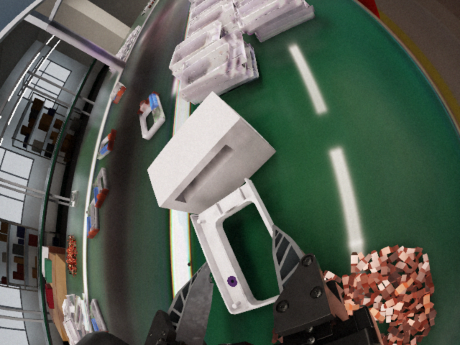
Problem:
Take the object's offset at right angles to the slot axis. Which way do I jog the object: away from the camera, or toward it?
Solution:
toward

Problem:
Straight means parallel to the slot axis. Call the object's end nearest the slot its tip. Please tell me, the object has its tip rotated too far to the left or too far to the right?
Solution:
Too far to the right.

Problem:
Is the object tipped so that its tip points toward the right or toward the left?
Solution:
Its tip points toward the right.

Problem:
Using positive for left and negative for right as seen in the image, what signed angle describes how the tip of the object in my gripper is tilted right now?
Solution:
-7°

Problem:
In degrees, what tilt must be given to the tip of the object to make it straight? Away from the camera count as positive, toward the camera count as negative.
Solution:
+9°

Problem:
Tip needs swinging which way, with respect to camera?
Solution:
Away from the camera.
